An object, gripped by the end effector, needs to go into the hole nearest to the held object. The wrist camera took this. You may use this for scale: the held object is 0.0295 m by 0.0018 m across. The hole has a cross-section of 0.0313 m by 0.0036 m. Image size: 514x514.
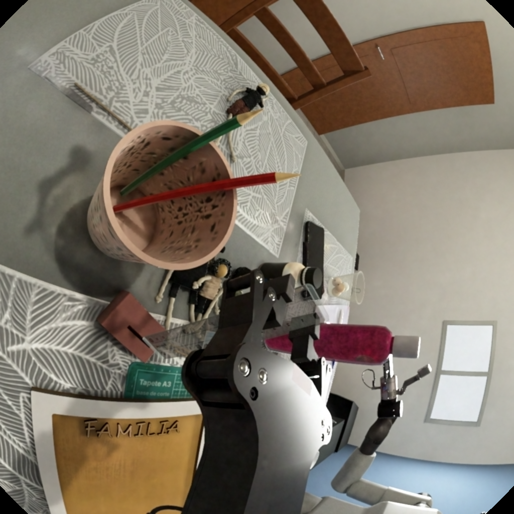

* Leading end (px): (152, 348)
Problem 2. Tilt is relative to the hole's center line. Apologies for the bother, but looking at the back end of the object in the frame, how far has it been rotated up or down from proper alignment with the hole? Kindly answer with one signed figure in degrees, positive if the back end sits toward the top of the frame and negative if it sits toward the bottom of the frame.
+21°
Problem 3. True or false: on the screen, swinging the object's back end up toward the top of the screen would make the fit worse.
True
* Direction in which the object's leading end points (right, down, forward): [-0.82, 0.37, 0.43]
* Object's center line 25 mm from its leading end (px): (166, 345)
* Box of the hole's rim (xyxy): [126, 324, 151, 348]
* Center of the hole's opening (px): (139, 336)
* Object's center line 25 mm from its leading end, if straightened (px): (163, 356)
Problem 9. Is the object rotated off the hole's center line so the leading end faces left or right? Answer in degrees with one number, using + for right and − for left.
-12
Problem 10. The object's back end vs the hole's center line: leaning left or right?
Right
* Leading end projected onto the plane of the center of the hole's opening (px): (151, 347)
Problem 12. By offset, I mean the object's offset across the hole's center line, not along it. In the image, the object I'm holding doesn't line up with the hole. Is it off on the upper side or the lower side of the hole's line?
lower
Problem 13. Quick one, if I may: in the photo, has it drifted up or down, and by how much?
Down, 12.9 mm
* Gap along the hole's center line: 2.7 mm
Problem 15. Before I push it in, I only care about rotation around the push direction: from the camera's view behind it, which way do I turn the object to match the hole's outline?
Counterclockwise
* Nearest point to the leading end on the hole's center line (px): (140, 337)
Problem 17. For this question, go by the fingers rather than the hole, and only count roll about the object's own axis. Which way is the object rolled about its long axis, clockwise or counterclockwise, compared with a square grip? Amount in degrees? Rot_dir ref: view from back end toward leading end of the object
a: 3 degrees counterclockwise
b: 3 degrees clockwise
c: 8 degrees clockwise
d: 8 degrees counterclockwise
c
